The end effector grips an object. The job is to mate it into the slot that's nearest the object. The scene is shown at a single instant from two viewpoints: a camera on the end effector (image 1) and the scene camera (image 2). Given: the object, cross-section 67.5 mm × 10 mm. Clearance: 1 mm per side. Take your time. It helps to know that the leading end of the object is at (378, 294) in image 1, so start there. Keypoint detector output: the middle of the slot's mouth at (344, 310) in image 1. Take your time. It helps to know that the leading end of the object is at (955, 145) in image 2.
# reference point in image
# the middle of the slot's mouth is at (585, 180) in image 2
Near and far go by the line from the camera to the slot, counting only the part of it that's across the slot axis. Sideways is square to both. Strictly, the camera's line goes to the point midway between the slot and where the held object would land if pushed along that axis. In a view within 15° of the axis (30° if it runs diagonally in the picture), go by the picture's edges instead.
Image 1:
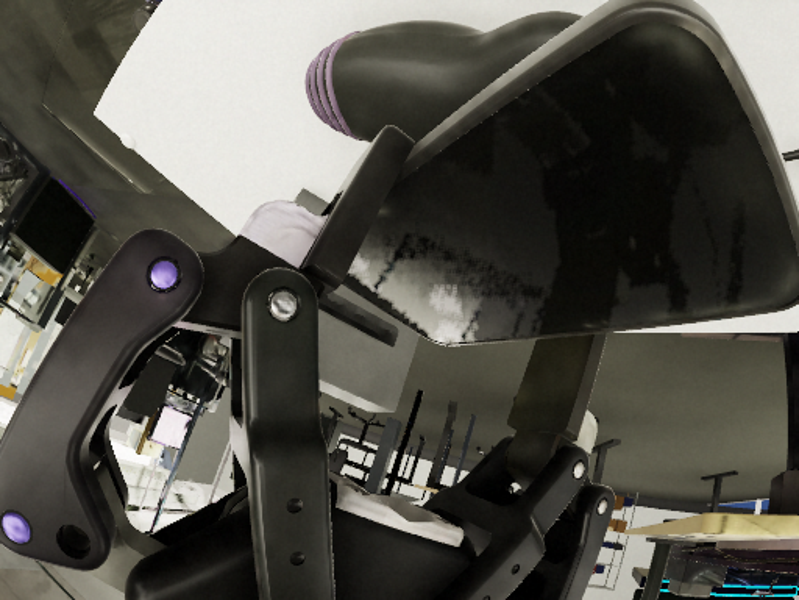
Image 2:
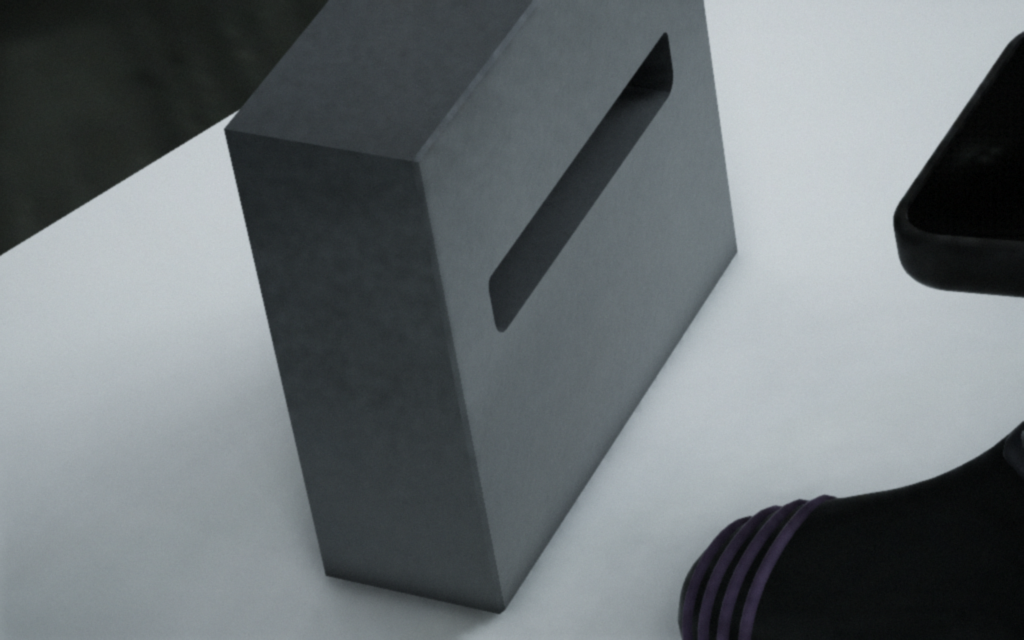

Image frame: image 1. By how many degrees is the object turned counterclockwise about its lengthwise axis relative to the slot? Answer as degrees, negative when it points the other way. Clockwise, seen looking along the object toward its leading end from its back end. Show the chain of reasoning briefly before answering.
Across its leading end, its midline runs from (315, 253) to (433, 332)
Matched to the slot, that would run from (313, 258) to (435, 327)
So it's rolled about 4° clockwise
Answer: -4
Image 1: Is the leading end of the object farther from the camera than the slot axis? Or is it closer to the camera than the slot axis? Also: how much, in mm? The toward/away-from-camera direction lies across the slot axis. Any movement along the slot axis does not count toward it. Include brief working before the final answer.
Image 1: leading end at (378, 294), slot at (344, 310)
Image 2: leading end at (955, 145), slot at (585, 180)
Let g be the gap along the axis, d the offset away from image 1's camera, and s the offset downward in image 1
s ≈ 0.1 mm
In image 1 it looks 14.1 mm out along the axis: 0.45 g + 0.89 d = 14.1
In image 2 it looks 55.6 mm out along the axis: 0.91 g - 0.4 s = 55.6
Solving: g = 61.1 mm, d = -15.1 mm
Answer: closer, 15.1 mm
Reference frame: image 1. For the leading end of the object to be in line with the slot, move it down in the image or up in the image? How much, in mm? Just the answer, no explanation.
up, 0.1 mm
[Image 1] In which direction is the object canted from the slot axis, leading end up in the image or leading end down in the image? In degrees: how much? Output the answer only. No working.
up, 3°
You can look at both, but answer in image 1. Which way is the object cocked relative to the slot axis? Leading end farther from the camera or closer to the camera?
farther
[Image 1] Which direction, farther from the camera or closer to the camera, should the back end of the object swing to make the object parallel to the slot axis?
farther
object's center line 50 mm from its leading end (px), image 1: (456, 269)
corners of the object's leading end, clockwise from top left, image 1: (322, 243), (438, 322), (429, 342), (309, 264)
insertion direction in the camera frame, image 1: [-0.52, 0.21, 0.83]
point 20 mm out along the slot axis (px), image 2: (698, 199)
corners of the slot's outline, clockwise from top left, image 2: (666, 28), (675, 87), (498, 341), (487, 281)
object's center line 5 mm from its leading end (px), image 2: (986, 148)
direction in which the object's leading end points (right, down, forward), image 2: [-0.88, -0.08, 0.46]
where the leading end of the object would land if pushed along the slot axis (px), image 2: (599, 89)
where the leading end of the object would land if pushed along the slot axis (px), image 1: (321, 321)
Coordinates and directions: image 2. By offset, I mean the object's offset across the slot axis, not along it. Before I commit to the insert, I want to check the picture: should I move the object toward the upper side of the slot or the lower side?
Move it toward the lower side in the picture.
